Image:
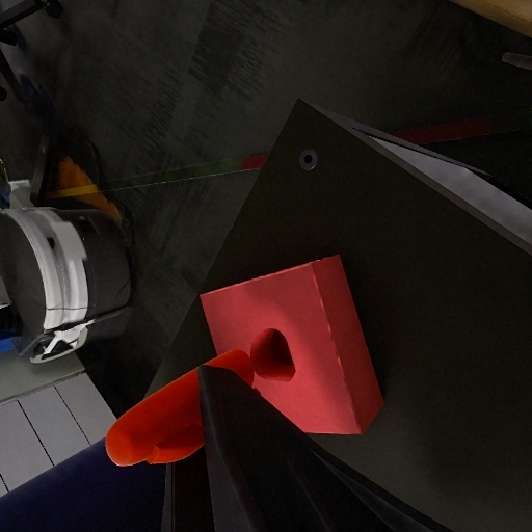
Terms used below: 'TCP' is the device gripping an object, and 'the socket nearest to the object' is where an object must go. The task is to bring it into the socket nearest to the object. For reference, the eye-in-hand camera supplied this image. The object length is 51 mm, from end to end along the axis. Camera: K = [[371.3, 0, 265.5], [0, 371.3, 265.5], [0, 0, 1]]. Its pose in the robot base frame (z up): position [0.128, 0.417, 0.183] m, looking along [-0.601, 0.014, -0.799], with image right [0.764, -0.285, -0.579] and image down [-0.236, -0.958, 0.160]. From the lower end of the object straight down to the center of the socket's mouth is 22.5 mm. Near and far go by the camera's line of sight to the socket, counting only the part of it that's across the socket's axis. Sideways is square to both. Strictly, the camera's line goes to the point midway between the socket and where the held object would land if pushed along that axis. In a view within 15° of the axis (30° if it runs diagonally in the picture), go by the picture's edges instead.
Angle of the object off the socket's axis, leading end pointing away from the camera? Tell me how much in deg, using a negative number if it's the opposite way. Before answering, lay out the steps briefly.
Leading end at (236, 377)
50 mm back along its center line: (120, 448)
If it were straight, that would be at (114, 453)
The difference has a component of 6.8 px closer to the camera
At about 1.82 px/mm, that's 6.8 / 1.82 = 3.7 mm
Its tail end leans asin(3.7 / 50) = 4° that way, so its leading end points farther from the camera
=> 4
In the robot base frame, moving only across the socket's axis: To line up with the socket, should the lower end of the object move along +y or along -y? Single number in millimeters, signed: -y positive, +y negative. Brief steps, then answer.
Move down in the image ≈ -0.1 mm, along [0.32, -0.95, 0.00]
Move farther from the camera ≈ 0.0 mm, along [-0.95, -0.32, 0.00]
y: -0.1 × -0.95 + 0.0 × -0.32 = 0.1 mm
=> -0.1
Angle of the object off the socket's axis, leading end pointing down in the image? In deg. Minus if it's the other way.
0
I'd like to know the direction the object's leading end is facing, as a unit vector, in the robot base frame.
[-0.07, -0.03, -1.00]
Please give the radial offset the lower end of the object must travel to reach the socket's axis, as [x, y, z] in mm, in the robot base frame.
[-0.1, 0.1, 0.0]
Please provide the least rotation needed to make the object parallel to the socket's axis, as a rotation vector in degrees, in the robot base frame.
[2, -4, 0]
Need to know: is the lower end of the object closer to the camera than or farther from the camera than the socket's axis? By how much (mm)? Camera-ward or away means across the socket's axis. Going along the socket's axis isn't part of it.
0.0 mm
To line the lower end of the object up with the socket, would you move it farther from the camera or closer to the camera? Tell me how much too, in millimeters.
0.0 mm
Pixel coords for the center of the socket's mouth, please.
(270, 356)
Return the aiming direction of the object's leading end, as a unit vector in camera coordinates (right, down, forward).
[0.53, -0.11, 0.84]
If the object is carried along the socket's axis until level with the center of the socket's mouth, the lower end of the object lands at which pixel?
(270, 356)
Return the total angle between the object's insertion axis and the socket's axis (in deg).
4 degrees
